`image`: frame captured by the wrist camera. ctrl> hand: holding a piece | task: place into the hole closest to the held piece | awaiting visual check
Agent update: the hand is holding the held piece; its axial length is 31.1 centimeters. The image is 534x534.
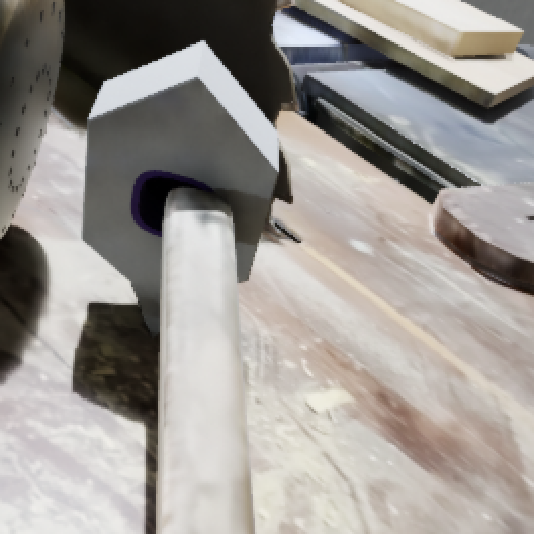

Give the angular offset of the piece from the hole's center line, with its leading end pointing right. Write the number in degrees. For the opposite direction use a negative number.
-6
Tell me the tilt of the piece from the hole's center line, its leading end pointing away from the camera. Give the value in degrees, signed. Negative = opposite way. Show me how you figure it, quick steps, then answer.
If it were straight, the piece would be seen about 23° from end-on
It's seen about 30° from end-on
Its rear end leans 30 - 23 = 7° away from the camera, so its leading end points towards the camera
Answer: -7
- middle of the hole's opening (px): [175, 208]
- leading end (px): [197, 210]
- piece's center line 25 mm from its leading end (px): [198, 252]
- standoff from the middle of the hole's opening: 2.3 mm
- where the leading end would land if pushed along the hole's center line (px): [197, 208]
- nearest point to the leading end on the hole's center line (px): [174, 211]
